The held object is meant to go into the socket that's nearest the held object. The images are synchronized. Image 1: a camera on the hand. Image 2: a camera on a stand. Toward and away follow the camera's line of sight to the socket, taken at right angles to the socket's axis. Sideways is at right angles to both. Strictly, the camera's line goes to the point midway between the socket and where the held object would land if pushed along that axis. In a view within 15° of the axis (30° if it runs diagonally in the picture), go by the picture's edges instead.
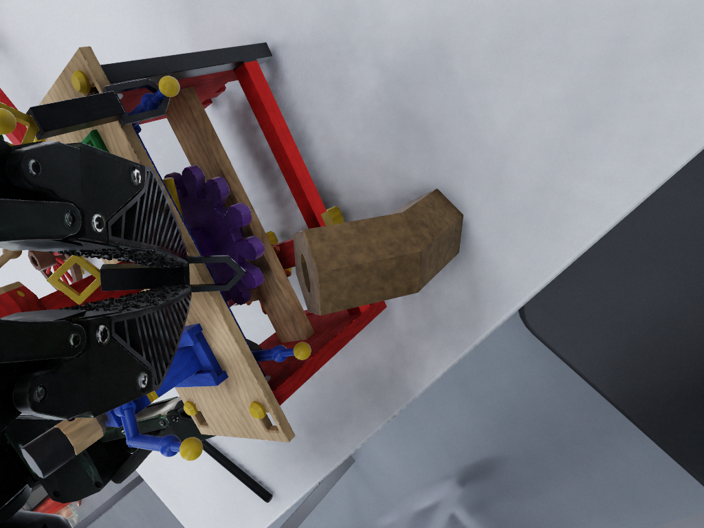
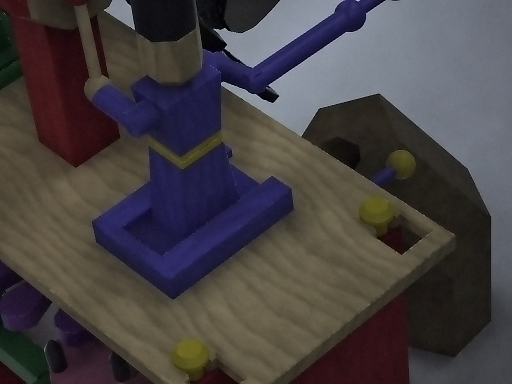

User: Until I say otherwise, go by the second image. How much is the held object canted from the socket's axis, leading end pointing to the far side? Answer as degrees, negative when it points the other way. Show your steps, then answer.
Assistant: If it were straight, the held object would be seen about 51° from end-on
It's seen about 60° from end-on
Its tail end leans 60 - 51 = 9° to the far side, so its leading end points to the near side
Final answer: -9

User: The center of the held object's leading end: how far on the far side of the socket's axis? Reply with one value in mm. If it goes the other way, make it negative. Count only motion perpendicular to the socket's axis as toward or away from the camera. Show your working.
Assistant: The second image: leading end at (276, 99), socket at (338, 155)
The first image: leading end at (245, 272), socket at (305, 273)
Let g be the gap along the axis, d the offset away from the second image's camera, and s the offset downward in the second image
s ≈ -1.5 mm
In the second image it looks 23.8 mm out along the axis: 0.75 g + 0.66 d = 23.8
In the first image it looks -5.6 mm across the axis (down is positive): -0.98 d - 0.21 s = -5.6
Solving: g = 26.4 mm, d = 6.0 mm
Final answer: 6.0

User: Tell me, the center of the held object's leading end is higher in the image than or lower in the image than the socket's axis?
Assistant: Higher
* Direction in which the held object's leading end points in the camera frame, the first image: [0.94, -0.03, 0.33]
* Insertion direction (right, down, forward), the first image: [0.93, -0.19, 0.31]
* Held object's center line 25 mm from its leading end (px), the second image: (214, 50)
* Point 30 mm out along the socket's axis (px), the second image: (275, 105)
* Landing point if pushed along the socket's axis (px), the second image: (331, 143)
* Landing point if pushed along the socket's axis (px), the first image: (304, 260)

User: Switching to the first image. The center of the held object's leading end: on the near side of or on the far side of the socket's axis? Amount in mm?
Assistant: Near side, 2.7 mm

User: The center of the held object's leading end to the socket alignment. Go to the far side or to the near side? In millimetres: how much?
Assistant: Far side, 2.7 mm

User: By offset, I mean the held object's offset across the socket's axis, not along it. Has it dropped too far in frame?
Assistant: No

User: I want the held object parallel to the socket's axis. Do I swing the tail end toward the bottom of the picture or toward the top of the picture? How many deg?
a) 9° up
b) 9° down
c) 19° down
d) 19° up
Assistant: b

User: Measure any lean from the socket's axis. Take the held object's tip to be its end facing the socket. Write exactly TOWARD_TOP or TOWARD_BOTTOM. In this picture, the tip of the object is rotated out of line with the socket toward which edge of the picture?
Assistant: TOWARD_BOTTOM
